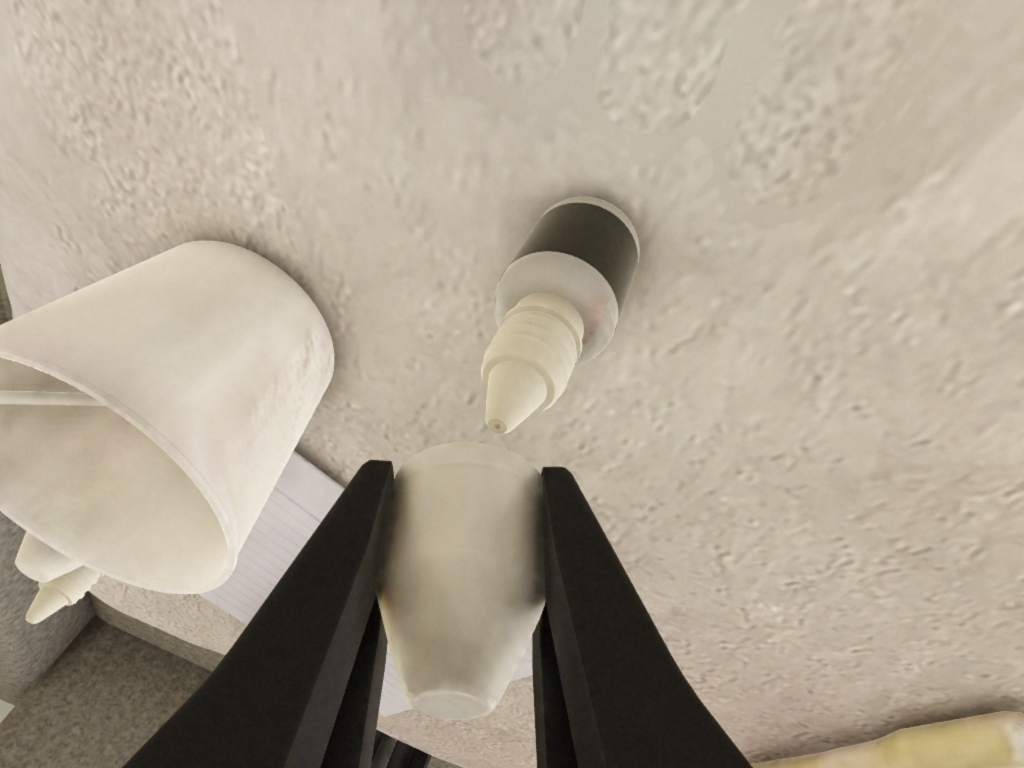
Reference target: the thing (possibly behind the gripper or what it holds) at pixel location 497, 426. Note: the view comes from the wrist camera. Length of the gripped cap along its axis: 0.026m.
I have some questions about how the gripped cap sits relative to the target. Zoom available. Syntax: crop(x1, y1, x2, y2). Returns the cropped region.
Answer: crop(190, 360, 590, 760)
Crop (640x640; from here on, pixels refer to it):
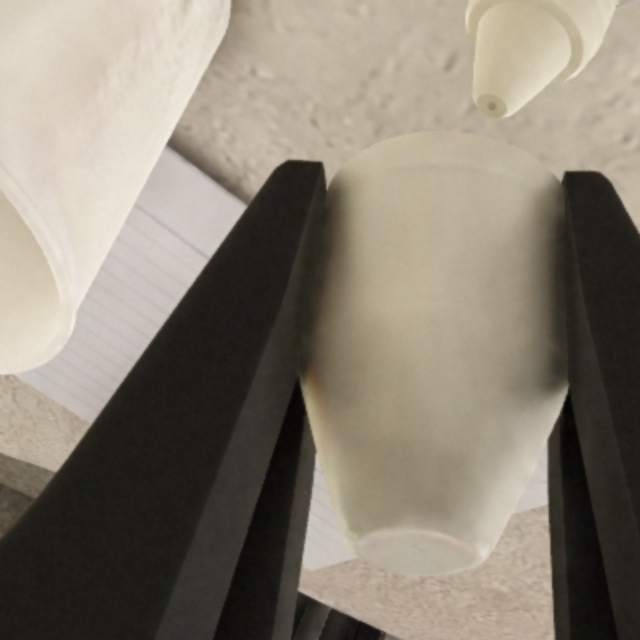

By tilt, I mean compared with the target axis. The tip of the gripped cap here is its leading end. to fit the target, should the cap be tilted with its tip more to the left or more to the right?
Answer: right

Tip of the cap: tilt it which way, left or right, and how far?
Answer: 15° to the right
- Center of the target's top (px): [492, 106]
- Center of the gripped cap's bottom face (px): [449, 212]
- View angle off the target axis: 46°
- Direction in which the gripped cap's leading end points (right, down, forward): [0.03, -0.67, 0.74]
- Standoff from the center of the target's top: 12 mm
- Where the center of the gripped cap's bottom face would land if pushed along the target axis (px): [495, 108]
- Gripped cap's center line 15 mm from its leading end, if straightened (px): [378, 374]
